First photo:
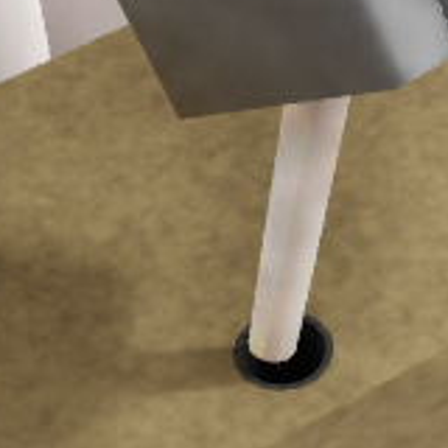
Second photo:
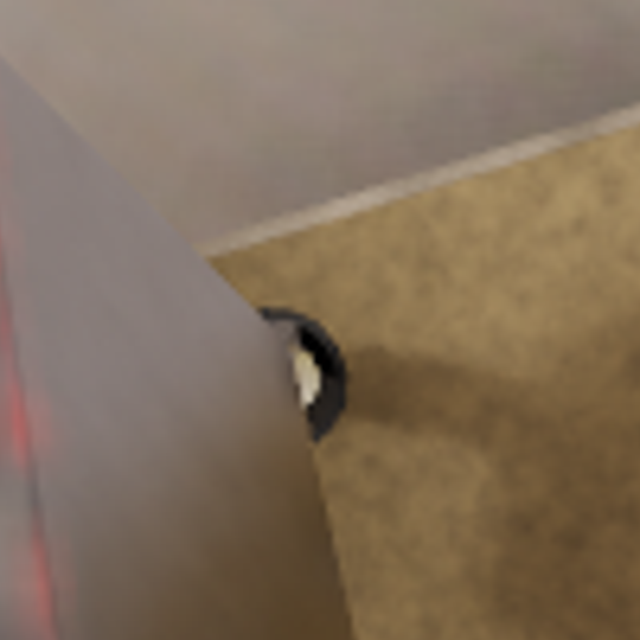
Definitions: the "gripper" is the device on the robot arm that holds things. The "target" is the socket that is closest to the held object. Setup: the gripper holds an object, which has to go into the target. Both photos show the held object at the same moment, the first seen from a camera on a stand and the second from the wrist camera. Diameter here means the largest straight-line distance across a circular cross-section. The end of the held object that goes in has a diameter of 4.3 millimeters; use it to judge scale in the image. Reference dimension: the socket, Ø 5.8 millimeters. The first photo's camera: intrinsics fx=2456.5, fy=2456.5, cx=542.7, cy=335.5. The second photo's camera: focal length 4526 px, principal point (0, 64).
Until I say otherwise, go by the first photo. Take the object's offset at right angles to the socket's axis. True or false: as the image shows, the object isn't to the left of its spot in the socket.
False
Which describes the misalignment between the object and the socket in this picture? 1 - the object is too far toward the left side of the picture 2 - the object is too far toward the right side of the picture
1
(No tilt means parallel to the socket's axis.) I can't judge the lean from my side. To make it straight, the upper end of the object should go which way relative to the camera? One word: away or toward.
toward
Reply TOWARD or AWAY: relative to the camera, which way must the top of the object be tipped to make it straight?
TOWARD
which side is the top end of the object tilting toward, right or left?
right
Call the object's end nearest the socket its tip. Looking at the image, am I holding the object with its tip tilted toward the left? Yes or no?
Yes
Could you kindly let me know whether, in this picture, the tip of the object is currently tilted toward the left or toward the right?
The tip is tilted toward the left.
